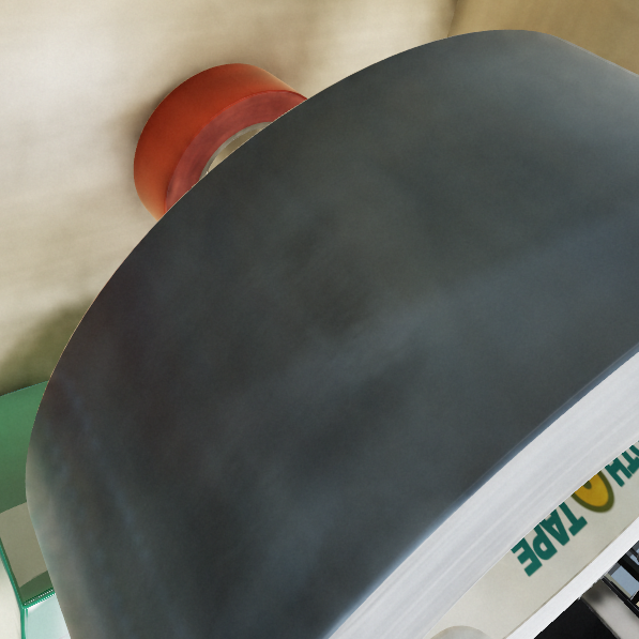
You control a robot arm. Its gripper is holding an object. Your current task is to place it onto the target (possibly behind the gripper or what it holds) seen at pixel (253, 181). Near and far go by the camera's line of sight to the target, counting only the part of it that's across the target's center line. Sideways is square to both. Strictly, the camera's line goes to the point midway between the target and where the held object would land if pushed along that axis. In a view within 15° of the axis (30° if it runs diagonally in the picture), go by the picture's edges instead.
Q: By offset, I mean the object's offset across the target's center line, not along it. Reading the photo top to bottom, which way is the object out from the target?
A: Toward the bottom
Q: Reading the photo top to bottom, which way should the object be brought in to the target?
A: Toward the top
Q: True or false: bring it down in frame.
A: False
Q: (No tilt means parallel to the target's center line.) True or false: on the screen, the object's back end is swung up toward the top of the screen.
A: False
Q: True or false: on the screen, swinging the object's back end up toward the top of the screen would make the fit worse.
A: False
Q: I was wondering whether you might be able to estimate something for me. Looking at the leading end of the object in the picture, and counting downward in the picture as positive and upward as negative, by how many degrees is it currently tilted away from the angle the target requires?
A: -4.2°
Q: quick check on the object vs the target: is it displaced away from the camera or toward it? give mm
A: toward the camera, 4 mm
